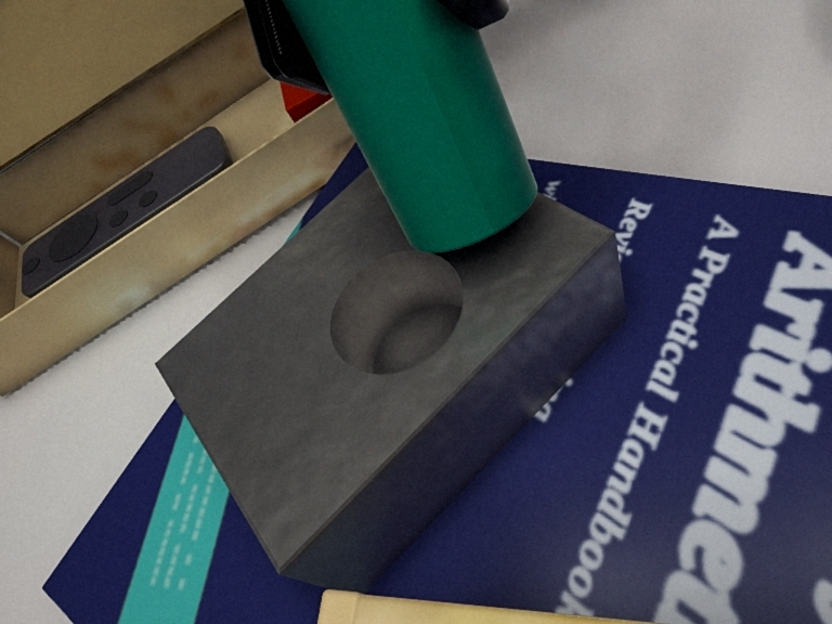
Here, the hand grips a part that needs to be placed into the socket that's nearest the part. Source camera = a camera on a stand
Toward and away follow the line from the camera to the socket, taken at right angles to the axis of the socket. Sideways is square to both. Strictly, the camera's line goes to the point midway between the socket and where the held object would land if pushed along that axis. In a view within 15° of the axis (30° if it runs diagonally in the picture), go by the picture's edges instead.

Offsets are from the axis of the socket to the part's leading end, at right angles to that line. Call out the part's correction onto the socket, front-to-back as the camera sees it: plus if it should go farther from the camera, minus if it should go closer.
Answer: -6.0 mm
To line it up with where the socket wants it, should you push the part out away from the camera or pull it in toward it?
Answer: Pull in
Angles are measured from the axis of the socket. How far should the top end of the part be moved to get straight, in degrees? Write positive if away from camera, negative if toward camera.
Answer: -23.7°
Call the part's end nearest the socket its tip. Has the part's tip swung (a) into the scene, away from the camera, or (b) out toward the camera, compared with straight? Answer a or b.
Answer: b
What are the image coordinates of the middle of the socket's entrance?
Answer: x=394, y=308
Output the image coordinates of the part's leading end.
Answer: x=472, y=214
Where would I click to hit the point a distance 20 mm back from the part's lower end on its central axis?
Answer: x=434, y=129
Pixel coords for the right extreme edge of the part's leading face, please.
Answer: x=534, y=182
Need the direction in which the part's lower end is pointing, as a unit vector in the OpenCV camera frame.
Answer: [0.43, 0.77, 0.47]
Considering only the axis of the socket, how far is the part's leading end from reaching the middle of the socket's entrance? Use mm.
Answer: 7.0 mm
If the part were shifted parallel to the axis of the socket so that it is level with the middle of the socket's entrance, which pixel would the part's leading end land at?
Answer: x=481, y=235
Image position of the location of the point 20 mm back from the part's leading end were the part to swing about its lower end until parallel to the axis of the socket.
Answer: x=442, y=146
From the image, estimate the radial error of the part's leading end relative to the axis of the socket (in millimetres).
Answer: 25.7
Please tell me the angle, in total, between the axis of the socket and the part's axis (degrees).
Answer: 23.8
